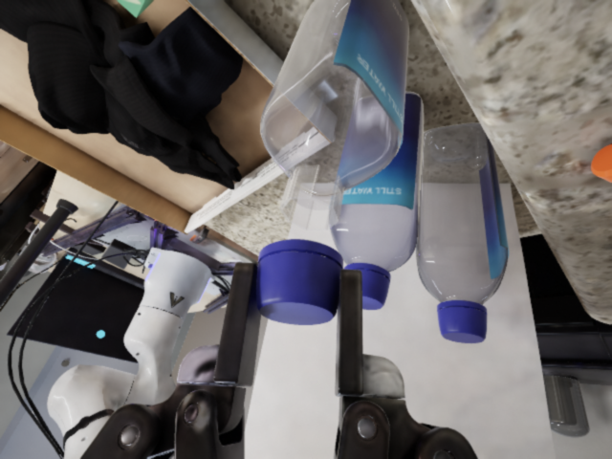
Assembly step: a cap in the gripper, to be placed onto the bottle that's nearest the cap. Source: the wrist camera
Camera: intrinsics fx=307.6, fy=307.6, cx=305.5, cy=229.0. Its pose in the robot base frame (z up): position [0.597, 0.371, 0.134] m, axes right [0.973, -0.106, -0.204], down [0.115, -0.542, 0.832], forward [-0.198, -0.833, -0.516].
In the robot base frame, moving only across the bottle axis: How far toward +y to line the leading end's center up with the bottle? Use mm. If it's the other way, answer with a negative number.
-4.8
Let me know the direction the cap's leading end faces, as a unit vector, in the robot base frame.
[-0.14, 0.01, -0.99]
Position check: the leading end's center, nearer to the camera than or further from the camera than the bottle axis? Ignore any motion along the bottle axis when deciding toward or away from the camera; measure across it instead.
nearer
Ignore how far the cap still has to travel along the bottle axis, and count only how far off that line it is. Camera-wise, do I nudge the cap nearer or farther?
farther
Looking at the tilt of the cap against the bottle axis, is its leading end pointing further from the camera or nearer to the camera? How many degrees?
further, 1°
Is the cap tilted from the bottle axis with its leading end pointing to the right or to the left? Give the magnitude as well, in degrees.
left, 8°
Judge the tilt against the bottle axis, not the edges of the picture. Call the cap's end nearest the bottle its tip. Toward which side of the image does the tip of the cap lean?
Left
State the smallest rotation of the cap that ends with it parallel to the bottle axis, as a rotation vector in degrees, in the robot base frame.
[0, -8, 0]
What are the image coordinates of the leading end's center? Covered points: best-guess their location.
x=301, y=258
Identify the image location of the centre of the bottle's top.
x=309, y=214
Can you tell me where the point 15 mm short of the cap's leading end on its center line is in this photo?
x=297, y=296
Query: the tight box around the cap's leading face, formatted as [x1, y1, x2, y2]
[259, 237, 343, 275]
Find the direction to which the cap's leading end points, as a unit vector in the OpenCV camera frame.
[0.07, -0.84, 0.53]
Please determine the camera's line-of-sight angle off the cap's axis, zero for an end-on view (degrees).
63°
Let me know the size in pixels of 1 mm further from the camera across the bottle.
1.3
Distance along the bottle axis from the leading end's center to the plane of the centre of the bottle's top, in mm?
23.6 mm
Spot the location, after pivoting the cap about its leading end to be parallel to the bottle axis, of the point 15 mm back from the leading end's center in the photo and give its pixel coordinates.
x=292, y=296
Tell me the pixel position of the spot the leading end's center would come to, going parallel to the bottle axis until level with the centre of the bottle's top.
x=313, y=208
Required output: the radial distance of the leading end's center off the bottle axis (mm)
5.3 mm
